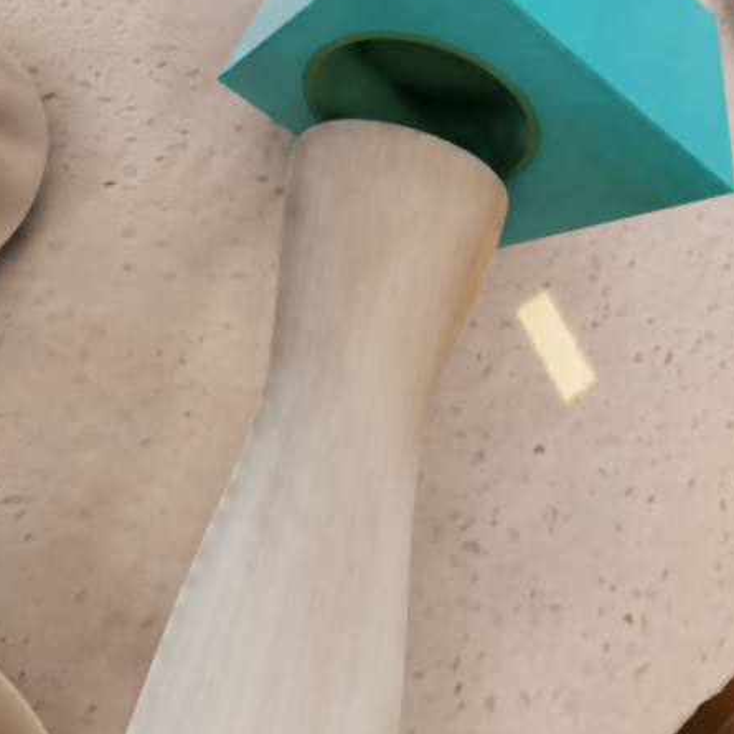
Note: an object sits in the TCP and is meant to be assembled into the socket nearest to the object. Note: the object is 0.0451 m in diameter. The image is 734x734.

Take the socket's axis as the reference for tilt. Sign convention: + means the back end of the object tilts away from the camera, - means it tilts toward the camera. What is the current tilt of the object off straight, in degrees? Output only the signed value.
+9

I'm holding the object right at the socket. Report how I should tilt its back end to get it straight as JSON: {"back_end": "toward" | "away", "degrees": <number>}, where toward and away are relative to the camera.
{"back_end": "toward", "degrees": 9}

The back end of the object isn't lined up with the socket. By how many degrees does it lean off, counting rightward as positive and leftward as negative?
+3°

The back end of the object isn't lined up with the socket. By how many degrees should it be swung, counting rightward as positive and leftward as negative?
-3°

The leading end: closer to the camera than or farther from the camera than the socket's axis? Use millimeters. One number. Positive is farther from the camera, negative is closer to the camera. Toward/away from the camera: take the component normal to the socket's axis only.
8.3

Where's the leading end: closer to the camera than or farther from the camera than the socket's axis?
farther
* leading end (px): [401, 165]
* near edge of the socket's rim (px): [437, 46]
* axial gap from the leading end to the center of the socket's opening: 6.9 mm
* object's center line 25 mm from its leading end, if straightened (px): [365, 280]
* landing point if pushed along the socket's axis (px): [409, 138]
